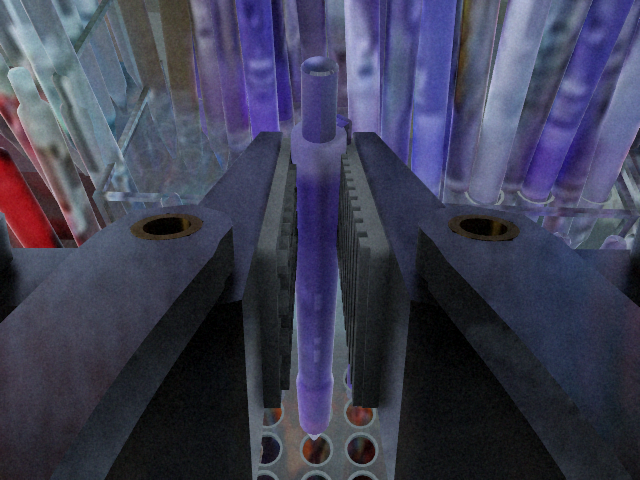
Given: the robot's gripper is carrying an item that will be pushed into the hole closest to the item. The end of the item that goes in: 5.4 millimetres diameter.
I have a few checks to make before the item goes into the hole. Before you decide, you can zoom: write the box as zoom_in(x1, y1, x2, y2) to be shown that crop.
zoom_in(260, 370, 370, 480)
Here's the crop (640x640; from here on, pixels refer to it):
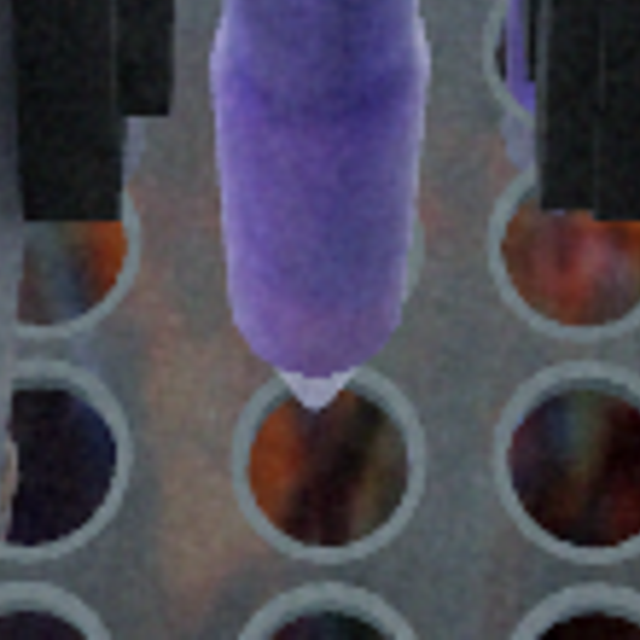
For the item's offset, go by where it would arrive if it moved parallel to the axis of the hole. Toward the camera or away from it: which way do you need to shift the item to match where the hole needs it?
Away
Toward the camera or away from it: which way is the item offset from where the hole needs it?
Toward
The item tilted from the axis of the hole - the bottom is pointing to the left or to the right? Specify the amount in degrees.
Left, 1°
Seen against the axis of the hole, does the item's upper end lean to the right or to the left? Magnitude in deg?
Right, 1°
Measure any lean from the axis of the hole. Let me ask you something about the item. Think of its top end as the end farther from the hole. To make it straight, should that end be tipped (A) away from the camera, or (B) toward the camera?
B
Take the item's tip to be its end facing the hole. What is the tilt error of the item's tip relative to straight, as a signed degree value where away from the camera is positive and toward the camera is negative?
-5°
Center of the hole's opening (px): [328, 458]
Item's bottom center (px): [315, 400]
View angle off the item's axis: 22°
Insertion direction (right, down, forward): [0.00, 0.63, 0.78]
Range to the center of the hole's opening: 22.4 cm
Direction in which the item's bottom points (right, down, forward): [-0.01, 0.69, 0.73]
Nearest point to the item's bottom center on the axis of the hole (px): [326, 342]
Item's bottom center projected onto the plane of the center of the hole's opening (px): [318, 512]
